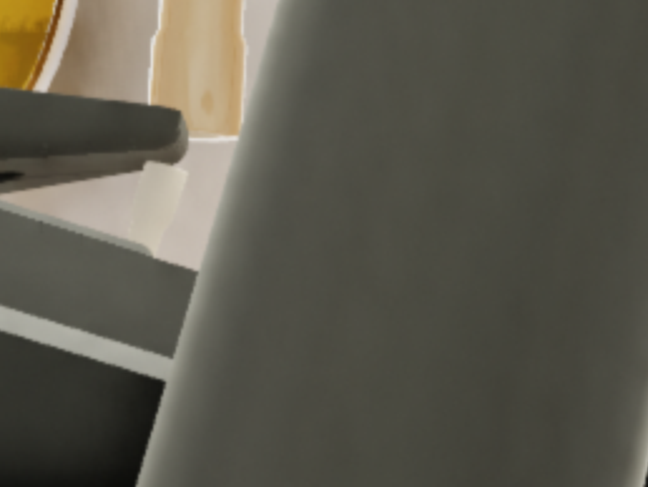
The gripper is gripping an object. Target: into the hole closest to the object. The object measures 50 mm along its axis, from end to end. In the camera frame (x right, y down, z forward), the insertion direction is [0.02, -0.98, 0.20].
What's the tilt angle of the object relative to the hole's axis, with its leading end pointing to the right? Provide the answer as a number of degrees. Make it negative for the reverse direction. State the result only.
17

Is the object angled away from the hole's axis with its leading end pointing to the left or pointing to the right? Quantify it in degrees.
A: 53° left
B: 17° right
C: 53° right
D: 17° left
B

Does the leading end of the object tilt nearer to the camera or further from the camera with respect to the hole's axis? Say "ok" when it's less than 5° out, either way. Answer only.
nearer

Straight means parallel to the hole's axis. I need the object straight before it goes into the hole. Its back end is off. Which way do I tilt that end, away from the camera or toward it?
Toward the camera.

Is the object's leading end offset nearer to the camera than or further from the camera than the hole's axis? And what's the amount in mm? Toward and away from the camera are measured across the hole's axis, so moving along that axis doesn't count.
Can't tell exactly from this view: somewhere between 9 mm nearer and 2 mm further. A closer look or another angle would help.

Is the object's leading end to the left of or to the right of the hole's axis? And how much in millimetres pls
2 mm left

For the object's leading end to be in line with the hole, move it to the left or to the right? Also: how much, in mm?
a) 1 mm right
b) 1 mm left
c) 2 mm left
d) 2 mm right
d

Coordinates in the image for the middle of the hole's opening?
(193, 133)

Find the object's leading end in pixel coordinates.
(167, 164)

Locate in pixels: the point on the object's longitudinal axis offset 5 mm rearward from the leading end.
(151, 215)

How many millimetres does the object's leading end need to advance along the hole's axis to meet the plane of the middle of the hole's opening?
3 mm

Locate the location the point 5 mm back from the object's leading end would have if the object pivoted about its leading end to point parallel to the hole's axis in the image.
(166, 218)

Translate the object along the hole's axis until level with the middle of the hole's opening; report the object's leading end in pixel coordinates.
(168, 129)

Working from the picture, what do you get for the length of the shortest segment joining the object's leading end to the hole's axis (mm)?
4
